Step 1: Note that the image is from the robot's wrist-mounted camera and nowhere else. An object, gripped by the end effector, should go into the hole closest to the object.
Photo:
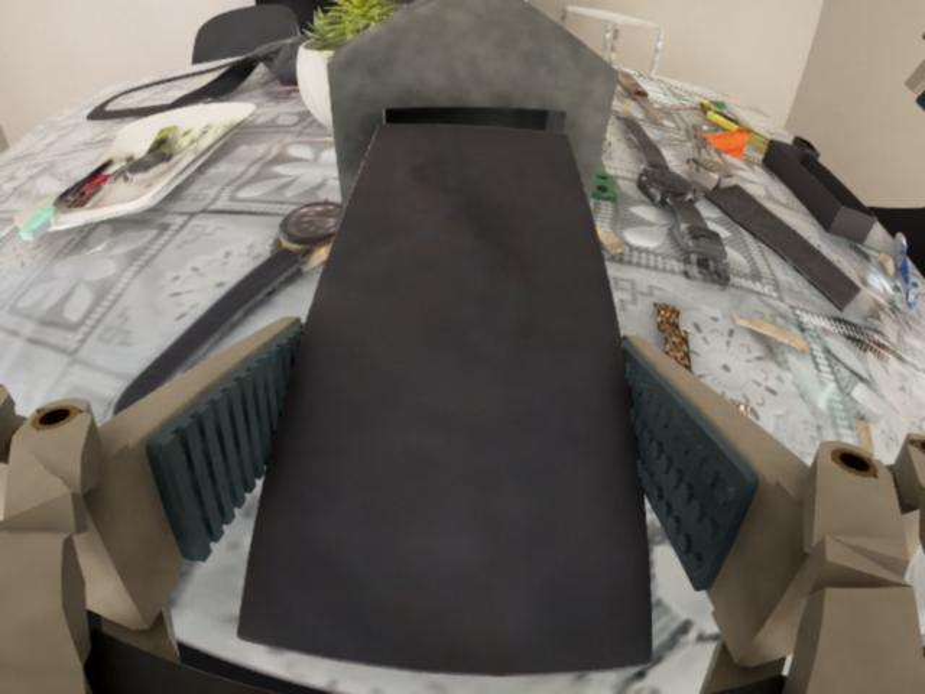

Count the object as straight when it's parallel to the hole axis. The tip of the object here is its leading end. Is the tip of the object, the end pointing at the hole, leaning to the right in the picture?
Yes

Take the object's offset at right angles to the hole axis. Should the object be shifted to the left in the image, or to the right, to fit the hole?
It should be shifted to the right.

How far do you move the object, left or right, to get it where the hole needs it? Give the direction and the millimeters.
3.4 mm right

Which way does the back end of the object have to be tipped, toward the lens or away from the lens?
Toward the lens

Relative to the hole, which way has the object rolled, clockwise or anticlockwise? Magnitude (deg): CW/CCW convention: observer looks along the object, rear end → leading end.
1° anticlockwise

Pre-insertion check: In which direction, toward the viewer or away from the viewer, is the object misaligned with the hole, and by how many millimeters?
Away from the viewer, 1.8 mm

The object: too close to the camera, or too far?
Too far
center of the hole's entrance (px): [475, 135]
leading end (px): [471, 151]
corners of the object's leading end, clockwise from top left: [378, 123], [567, 132], [557, 183], [383, 173]
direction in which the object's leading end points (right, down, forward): [0.05, -0.82, 0.57]
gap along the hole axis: 8.0 mm
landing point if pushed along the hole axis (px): [468, 142]
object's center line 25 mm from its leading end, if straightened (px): [483, 183]
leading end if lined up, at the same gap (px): [479, 144]
